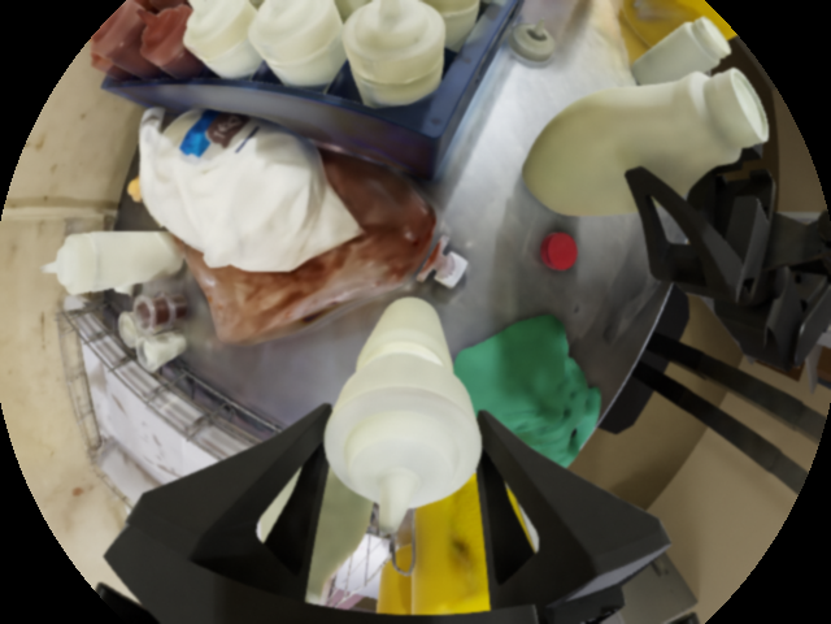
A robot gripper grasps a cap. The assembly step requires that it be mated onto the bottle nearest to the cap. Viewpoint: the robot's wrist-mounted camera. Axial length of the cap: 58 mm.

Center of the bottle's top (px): [401, 397]
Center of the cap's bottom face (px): [404, 418]
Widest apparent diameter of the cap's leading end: 135 px
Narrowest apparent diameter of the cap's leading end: 112 px
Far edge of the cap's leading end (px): [399, 468]
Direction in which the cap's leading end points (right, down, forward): [0.00, -0.20, 0.98]
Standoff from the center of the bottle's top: 32 mm
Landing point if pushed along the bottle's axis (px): [407, 385]
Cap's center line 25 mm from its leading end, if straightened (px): [401, 458]
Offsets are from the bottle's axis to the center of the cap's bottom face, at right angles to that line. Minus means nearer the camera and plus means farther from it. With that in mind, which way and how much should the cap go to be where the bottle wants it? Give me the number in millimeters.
+7 mm
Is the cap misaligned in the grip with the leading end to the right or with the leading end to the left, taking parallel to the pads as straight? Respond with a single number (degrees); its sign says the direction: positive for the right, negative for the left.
0
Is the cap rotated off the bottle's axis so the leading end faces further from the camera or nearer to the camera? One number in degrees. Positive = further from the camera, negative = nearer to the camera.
0
